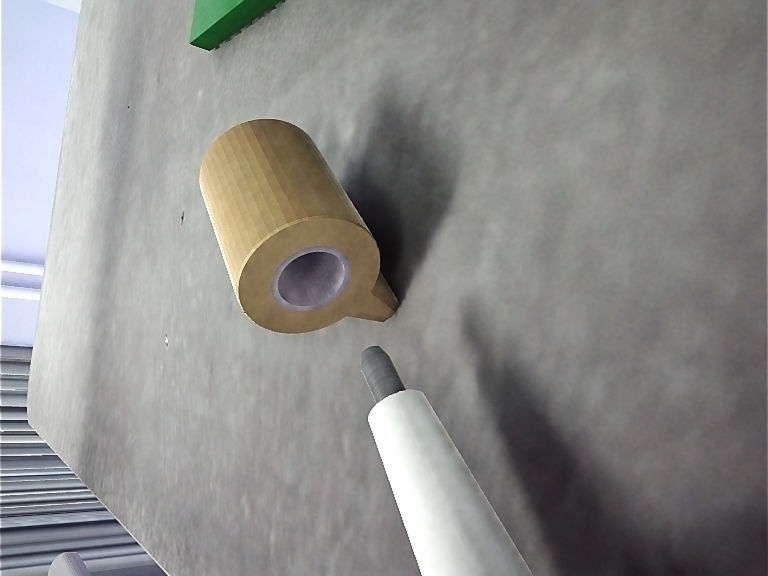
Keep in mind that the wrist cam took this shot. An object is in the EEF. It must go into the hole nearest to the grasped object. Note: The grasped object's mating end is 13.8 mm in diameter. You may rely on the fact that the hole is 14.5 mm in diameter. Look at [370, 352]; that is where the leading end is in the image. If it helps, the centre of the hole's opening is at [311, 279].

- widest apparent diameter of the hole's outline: 70 px
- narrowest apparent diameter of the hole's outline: 50 px
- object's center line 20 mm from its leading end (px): [411, 440]
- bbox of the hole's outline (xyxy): [277, 251, 344, 306]
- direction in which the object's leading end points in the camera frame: [-0.37, -0.71, 0.60]
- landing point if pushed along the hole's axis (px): [336, 285]
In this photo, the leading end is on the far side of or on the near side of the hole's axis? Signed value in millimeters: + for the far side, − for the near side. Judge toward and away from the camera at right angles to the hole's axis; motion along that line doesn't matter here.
+5
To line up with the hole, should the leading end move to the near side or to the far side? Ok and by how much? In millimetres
5 mm to the near side
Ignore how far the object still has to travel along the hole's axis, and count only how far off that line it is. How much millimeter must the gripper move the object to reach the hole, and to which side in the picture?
4 mm to the left
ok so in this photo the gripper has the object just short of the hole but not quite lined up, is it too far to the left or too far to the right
too far to the right
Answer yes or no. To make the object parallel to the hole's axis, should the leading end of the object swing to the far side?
yes
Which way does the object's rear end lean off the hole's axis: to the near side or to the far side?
far side
